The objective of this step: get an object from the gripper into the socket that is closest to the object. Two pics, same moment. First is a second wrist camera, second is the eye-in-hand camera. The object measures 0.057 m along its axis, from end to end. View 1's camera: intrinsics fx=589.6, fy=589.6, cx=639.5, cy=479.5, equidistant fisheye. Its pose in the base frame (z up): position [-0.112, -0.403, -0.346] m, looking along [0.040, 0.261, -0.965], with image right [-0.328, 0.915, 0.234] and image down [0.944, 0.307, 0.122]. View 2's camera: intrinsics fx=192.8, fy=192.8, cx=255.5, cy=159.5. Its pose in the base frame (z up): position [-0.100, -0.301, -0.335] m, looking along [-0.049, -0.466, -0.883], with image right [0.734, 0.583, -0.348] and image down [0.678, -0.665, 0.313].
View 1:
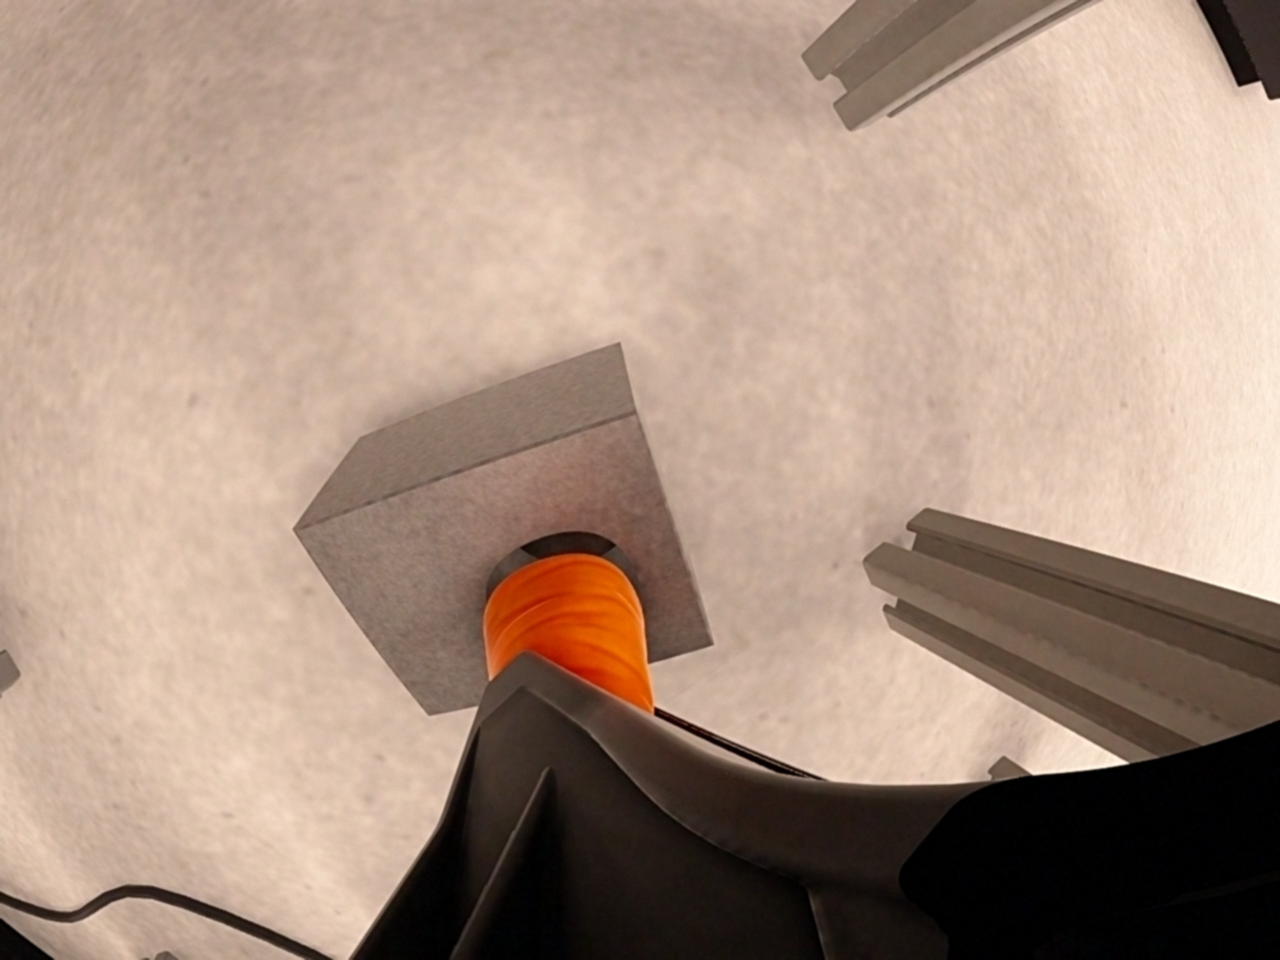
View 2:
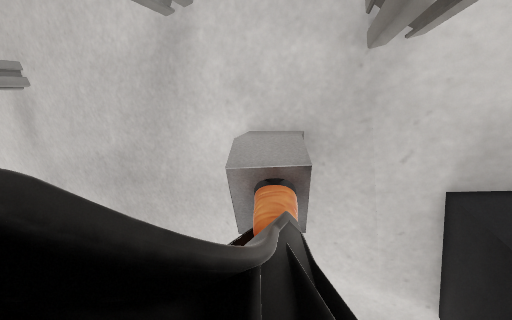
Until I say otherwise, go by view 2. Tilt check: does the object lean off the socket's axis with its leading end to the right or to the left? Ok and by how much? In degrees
2 degrees right
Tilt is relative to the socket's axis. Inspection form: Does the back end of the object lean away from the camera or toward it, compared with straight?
The back end leans 4° toward the camera.
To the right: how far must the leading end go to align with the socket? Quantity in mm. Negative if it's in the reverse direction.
-0.3
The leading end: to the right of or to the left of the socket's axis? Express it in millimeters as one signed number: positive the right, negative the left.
0.3
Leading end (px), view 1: [563, 616]
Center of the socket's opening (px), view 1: [563, 596]
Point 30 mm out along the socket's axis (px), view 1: [562, 709]
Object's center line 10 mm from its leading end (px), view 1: [565, 649]
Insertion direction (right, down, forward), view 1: [-0.09, -0.47, 0.88]
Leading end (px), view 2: [275, 200]
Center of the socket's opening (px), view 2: [274, 194]
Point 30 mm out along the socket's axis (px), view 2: [276, 227]
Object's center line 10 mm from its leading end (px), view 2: [275, 210]
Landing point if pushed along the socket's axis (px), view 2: [274, 194]
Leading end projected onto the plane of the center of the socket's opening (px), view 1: [563, 597]
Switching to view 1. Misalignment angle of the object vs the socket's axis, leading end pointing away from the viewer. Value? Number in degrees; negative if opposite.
3
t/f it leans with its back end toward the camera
true
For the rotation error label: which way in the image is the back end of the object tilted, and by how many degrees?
Right, 3°
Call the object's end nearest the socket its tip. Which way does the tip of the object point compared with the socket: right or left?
Left
